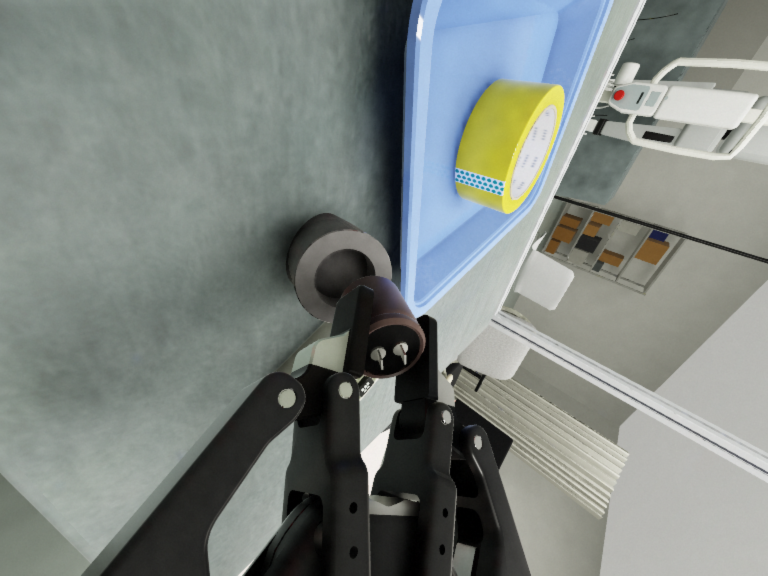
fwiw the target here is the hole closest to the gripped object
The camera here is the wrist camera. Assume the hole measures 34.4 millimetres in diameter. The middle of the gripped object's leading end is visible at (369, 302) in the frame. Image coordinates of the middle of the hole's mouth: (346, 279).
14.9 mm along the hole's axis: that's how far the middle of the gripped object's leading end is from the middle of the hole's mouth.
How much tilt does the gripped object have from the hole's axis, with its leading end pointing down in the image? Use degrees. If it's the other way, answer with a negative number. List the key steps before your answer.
Leading end at (369, 302)
30 mm back along its center line: (384, 338)
If it were straight, that would be at (391, 329)
The difference has a component of 7.8 px down in the image
At about 1.96 px/mm, that's 7.8 / 1.96 = 4.0 mm
Its tail end leans asin(4.0 / 30) = 8° that way, so its leading end points up in the image
Answer: -8
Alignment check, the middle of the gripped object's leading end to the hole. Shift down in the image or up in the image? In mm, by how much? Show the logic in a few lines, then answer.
Leading end at (369, 302), hole at (346, 279)
Gap along the axis ≈ 14.9 mm
Pushed straight in, it lands at (361, 291)
Its miss has a component of 14.5 px down in the image
Scale that way ≈ 1.65 px/mm
Offset = 14.5 / 1.65 = 8.8 mm
Answer: 8.8 mm up
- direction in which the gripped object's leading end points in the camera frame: [-0.25, -0.49, 0.83]
